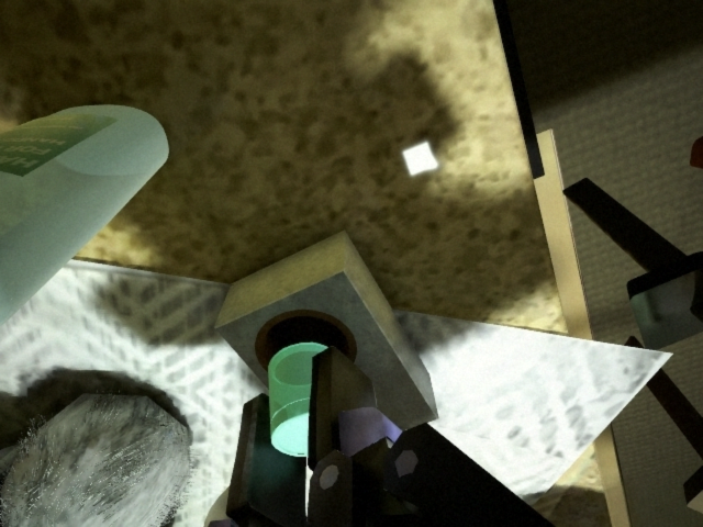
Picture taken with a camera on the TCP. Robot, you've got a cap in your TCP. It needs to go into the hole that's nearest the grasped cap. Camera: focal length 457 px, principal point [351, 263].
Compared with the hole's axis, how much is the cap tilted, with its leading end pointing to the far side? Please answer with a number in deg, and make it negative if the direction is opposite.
-6

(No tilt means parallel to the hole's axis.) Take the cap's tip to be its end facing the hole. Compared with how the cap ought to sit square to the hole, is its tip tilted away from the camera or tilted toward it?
Toward it

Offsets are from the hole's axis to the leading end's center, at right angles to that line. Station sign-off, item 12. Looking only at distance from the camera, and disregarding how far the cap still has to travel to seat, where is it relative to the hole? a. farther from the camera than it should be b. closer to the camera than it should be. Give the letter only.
a

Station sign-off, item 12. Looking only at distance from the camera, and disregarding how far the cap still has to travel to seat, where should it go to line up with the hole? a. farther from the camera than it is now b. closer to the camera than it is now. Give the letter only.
b
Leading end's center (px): [303, 365]
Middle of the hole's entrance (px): [306, 350]
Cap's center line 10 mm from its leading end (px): [306, 390]
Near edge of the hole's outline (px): [310, 316]
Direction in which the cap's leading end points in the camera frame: [-0.17, -0.62, 0.77]
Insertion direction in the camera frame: [-0.01, -0.52, 0.86]
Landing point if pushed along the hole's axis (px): [303, 358]
